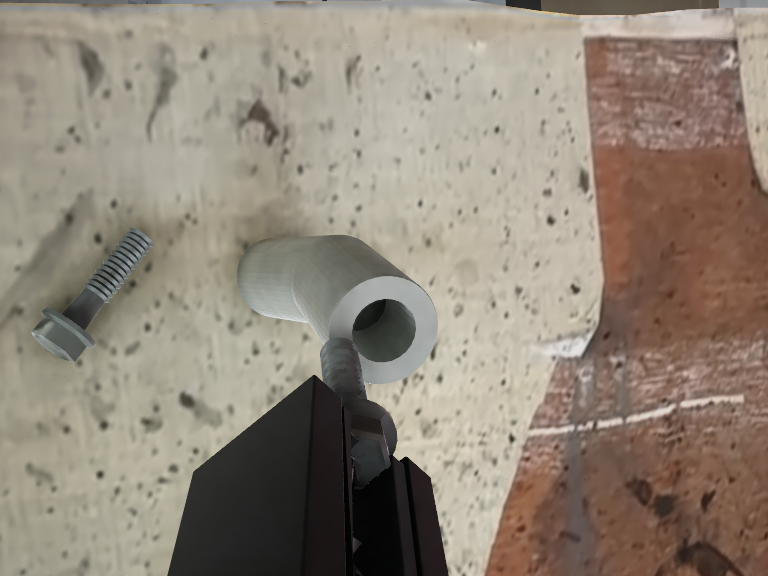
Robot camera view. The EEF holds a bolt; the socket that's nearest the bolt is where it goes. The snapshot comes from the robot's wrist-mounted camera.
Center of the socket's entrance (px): (384, 330)
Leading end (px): (339, 354)
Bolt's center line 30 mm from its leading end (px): (351, 437)
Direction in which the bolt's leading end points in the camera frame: [-0.12, -0.40, 0.91]
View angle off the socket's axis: 24°
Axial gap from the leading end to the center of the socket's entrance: 1.9 mm
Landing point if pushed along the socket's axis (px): (337, 351)
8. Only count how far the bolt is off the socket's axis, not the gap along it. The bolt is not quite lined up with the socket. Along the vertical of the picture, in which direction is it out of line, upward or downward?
Downward
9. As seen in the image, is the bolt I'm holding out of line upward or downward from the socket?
downward
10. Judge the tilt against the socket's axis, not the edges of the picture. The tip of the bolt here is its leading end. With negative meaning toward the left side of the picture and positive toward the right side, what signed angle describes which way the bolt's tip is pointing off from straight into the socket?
+9°
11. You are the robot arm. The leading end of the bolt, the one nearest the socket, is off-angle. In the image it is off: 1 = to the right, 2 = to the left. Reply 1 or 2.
1
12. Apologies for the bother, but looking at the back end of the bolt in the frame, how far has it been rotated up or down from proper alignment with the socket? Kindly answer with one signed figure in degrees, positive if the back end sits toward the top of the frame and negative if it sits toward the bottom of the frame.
-9°
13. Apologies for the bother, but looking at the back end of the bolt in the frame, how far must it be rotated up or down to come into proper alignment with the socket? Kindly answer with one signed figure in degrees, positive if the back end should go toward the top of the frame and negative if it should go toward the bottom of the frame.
+9°
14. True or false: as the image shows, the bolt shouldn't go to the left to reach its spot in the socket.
True
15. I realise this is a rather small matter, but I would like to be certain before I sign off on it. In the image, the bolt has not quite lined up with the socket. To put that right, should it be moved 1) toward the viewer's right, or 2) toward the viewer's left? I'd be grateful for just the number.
1
